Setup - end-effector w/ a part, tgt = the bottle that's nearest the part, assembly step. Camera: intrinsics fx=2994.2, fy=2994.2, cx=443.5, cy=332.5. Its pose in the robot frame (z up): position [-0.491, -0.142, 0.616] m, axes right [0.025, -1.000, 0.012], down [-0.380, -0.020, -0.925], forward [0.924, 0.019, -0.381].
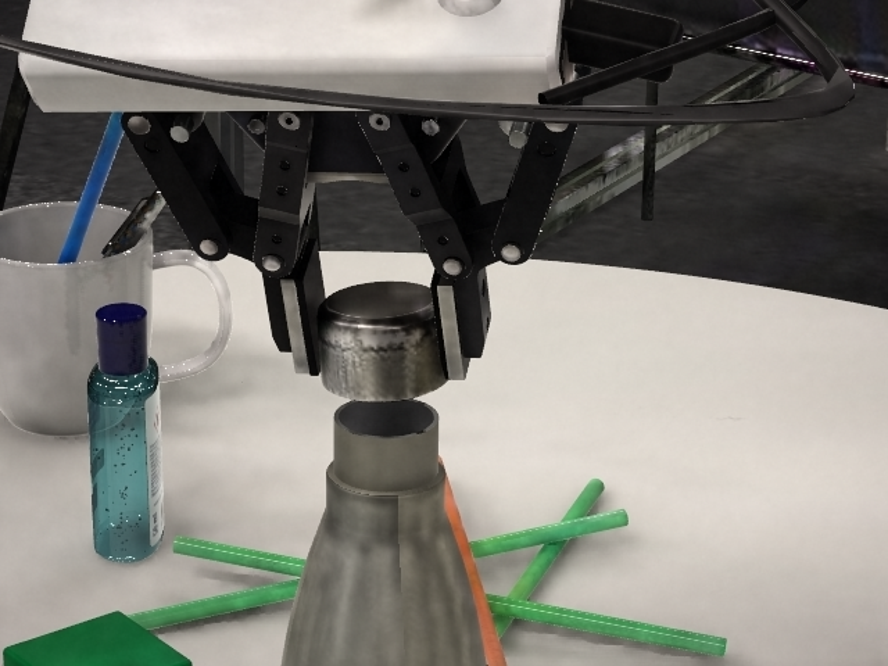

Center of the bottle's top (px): [386, 416]
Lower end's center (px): [386, 381]
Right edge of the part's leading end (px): [451, 377]
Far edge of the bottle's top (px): [386, 395]
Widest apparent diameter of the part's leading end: 129 px
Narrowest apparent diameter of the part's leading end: 48 px
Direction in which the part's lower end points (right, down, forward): [0.05, 0.93, 0.36]
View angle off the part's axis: 68 deg
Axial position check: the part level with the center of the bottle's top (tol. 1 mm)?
No
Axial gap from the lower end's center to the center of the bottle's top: 11.7 mm
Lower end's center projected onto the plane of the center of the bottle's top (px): [386, 416]
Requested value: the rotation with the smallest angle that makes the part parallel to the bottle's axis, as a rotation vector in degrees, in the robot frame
[4, -1, 0]
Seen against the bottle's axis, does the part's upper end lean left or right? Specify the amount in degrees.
Left, 4 deg
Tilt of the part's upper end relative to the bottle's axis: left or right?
Left
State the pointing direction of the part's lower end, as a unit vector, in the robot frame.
[-0.02, -0.07, -1.00]
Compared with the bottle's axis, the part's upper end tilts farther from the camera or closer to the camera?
Farther
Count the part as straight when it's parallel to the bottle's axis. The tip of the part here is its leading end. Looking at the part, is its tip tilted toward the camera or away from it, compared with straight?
toward
